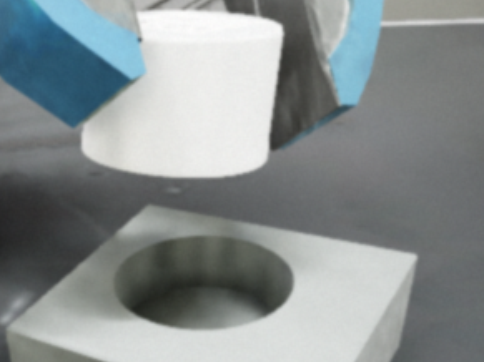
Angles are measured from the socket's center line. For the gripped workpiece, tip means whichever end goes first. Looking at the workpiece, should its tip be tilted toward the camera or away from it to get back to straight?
away
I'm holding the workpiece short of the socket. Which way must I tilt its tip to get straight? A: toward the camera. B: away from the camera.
B
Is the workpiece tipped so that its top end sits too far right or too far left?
right
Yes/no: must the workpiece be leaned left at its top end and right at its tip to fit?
yes
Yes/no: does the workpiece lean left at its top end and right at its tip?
no
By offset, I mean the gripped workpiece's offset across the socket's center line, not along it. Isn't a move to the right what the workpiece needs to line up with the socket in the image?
Yes
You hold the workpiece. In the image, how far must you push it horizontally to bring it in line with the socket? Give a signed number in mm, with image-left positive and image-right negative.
-6.5 mm
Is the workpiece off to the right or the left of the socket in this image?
The left
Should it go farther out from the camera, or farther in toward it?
Farther in toward the camera, 2.6 mm.
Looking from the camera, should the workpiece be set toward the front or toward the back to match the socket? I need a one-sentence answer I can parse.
It should be set toward the front.
